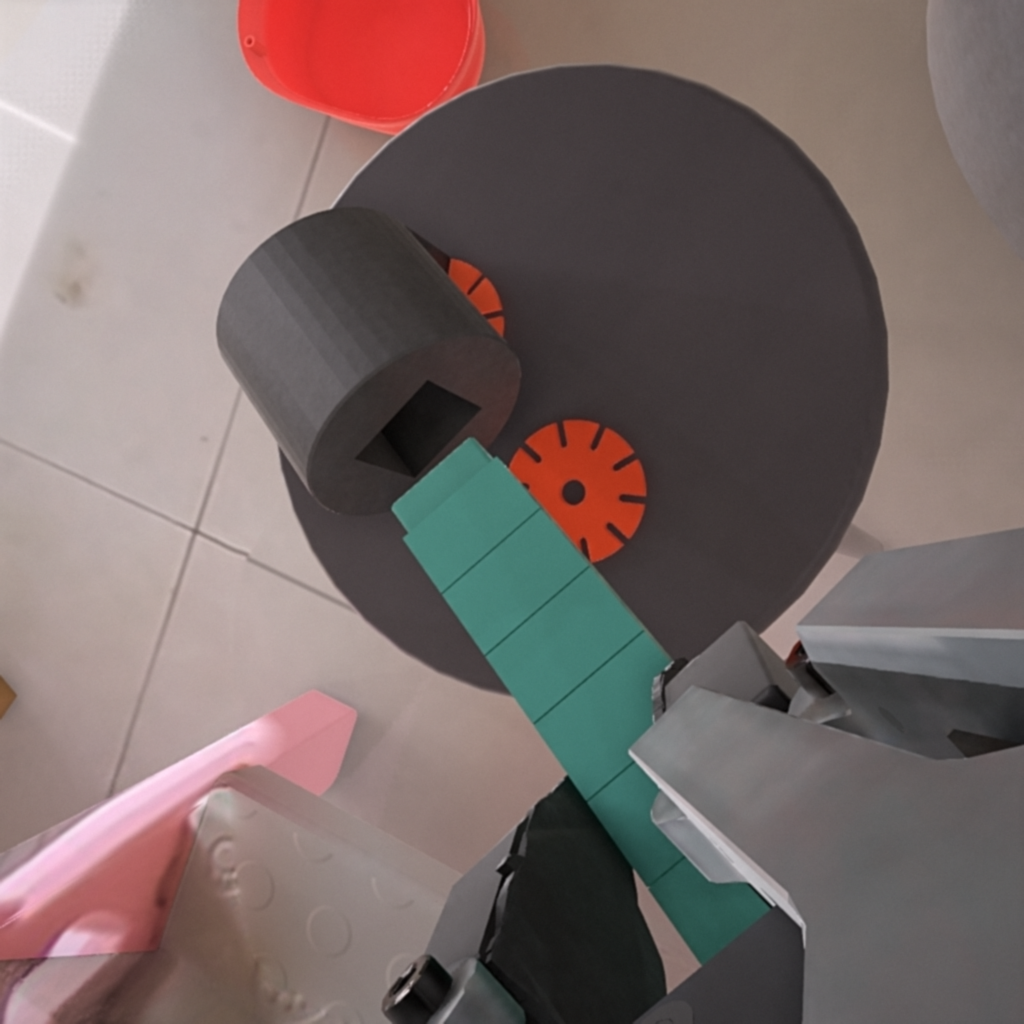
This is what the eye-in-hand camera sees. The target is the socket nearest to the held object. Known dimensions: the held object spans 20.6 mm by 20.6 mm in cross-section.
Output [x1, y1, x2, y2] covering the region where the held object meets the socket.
[150, 180, 720, 750]
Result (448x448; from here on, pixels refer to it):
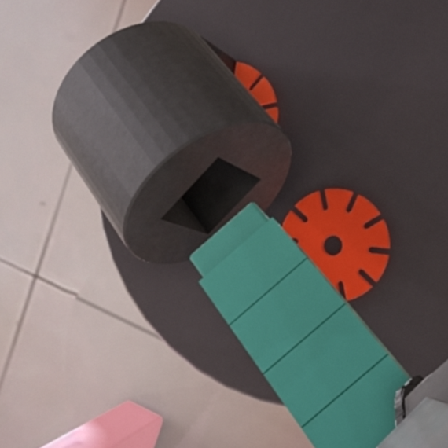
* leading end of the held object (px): [238, 244]
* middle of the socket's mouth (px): [212, 198]
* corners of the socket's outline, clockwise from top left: [218, 157], [261, 179], [208, 234], [160, 219]
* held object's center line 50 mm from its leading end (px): [371, 416]
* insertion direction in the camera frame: [-0.56, -0.72, 0.40]
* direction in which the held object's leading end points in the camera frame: [-0.54, -0.66, 0.52]
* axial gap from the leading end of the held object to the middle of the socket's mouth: 21 mm
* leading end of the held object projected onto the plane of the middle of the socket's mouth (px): [191, 182]
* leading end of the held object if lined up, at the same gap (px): [257, 257]

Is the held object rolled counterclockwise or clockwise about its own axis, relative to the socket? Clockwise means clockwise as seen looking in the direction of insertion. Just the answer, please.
clockwise

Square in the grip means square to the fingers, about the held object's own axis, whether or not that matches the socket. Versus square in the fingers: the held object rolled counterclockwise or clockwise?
clockwise

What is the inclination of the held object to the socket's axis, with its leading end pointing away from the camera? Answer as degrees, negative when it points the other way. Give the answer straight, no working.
7.2

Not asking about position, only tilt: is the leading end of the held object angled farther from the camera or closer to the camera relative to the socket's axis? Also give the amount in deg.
farther, 7.2 deg

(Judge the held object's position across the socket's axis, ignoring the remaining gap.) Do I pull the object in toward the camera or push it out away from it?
Push it out away from the camera, 11 mm.
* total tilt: 7.3 deg
